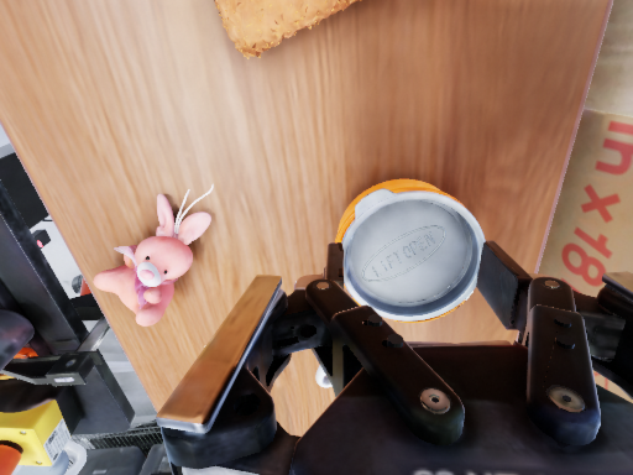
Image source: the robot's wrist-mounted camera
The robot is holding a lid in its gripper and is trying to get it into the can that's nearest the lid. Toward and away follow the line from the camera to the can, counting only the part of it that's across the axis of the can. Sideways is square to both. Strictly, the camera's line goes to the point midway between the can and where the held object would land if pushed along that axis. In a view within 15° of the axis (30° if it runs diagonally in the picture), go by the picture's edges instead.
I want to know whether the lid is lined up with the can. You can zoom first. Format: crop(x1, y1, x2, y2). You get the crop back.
crop(240, 20, 580, 360)
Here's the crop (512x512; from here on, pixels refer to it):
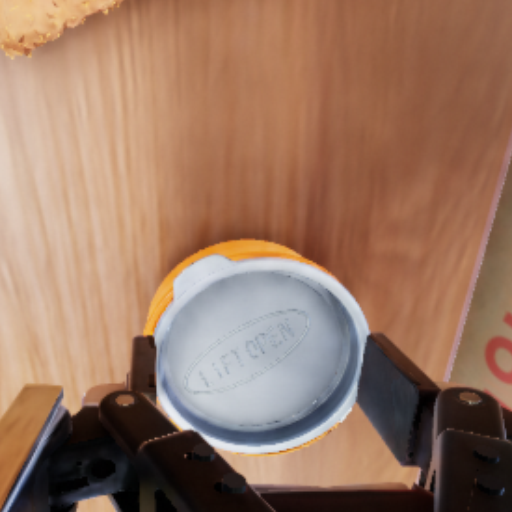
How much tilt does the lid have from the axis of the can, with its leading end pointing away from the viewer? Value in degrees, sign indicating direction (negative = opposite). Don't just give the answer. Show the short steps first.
Leading end at (252, 351)
10 mm back along its center line: (258, 365)
If it were straight, that would be at (260, 369)
The difference has a component of 3.9 px toward the viewer
At about 2.64 px/mm, that's 3.9 / 2.64 = 1.5 mm
Its tail end leans asin(1.5 / 10) = 9° that way, so its leading end points away from the viewer
Final answer: 9
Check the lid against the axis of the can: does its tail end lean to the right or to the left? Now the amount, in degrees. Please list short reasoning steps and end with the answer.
Leading end at (252, 351)
10 mm back along its center line: (258, 365)
If it were straight, that would be at (260, 369)
The difference has a component of 0.0 px to the right
At about 3.37 px/mm, that's 0.0 / 3.37 = 0.0 mm
Its tail end leans asin(0.0 / 10) = 0° that way
Final answer: 0°
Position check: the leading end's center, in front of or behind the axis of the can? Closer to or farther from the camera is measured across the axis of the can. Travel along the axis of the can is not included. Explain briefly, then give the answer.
Leading end at (252, 351), can at (270, 390)
Gap along the axis ≈ 8.7 mm
Pushed straight in, it lands at (246, 337)
Its miss has a component of 58.4 px toward the viewer
Scale that way ≈ 2.32 px/mm
Offset = 58.4 / 2.32 = 25.2 mm
Final answer: In front
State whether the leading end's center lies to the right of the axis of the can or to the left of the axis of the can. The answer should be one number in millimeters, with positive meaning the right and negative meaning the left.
-0.5
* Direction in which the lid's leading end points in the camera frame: [0.06, -0.39, 0.92]
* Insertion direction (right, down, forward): [-0.01, -0.51, 0.86]
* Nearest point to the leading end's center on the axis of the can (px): (277, 406)
